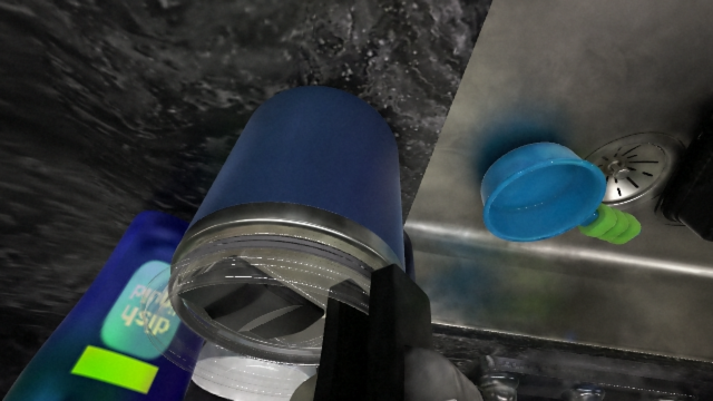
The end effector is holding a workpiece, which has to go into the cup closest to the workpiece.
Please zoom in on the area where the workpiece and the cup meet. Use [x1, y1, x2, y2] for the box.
[90, 21, 470, 401]
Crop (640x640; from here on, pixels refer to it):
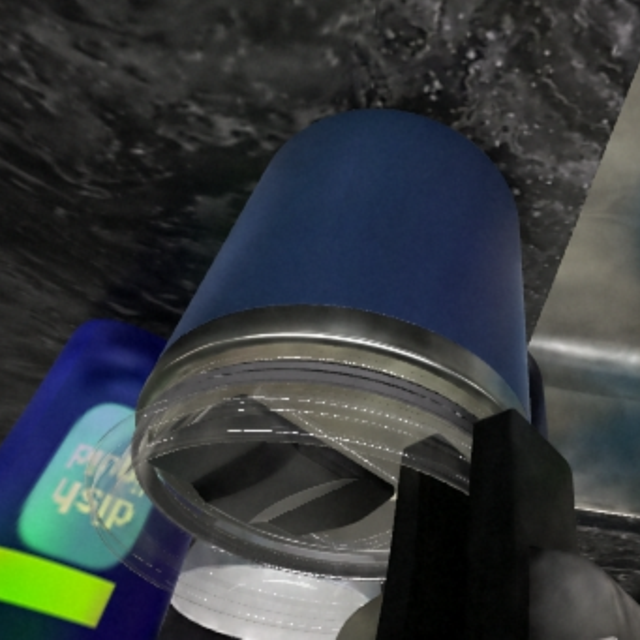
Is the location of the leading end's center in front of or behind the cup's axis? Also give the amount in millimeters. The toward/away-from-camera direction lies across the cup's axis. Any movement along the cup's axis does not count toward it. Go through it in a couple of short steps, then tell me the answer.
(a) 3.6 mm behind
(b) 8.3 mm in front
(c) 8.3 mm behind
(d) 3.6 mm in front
Leading end at x=334, y=473, cup at x=336, y=470
Gap along the axis ≈ 2.8 mm
Pushed straight in, it lands at x=337, y=462
Its miss has a component of 8.5 px toward the viewer
Scale that way ≈ 2.34 px/mm
Offset = 8.5 / 2.34 = 3.6 mm
Answer: d
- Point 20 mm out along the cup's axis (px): x=316, y=557
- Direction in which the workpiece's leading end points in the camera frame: [0.05, -0.67, 0.74]
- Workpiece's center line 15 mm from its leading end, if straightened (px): x=320, y=539
